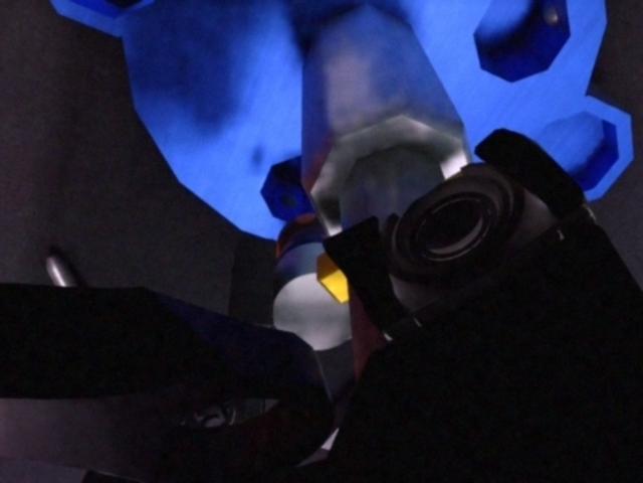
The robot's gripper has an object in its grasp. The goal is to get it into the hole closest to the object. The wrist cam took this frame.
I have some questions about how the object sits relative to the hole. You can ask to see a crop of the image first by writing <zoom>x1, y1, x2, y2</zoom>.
<zoom>160, 100, 450, 390</zoom>
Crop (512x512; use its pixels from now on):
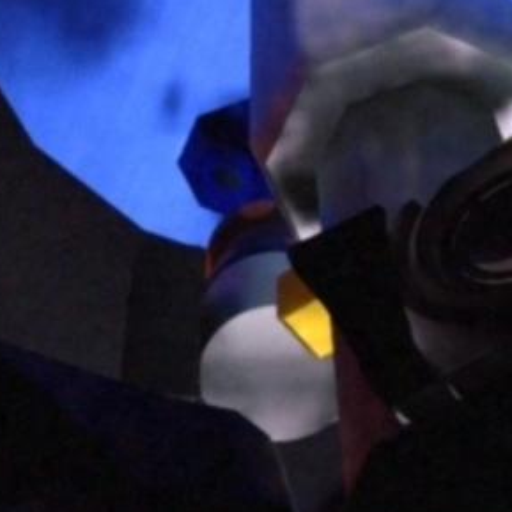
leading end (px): (270, 254)
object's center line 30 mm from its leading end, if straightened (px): (274, 409)
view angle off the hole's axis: 31 deg
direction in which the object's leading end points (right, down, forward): [-0.04, -0.43, 0.90]
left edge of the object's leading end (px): (205, 256)

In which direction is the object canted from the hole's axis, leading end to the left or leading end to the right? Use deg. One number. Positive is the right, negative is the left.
-1

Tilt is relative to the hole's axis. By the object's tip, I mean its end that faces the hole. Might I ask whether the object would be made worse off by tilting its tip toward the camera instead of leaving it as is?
No

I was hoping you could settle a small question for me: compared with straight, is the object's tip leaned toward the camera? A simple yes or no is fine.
No

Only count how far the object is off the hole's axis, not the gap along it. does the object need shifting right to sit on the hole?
no

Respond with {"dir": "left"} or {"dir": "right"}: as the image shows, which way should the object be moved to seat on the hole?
{"dir": "left"}
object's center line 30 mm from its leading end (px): (278, 370)
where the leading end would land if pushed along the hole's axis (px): (270, 232)

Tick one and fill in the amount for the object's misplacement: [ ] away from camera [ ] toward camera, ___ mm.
Away from camera, 12 mm

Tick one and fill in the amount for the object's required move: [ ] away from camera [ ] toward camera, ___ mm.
Toward camera, 12 mm
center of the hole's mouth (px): (251, 162)
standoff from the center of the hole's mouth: 6 mm
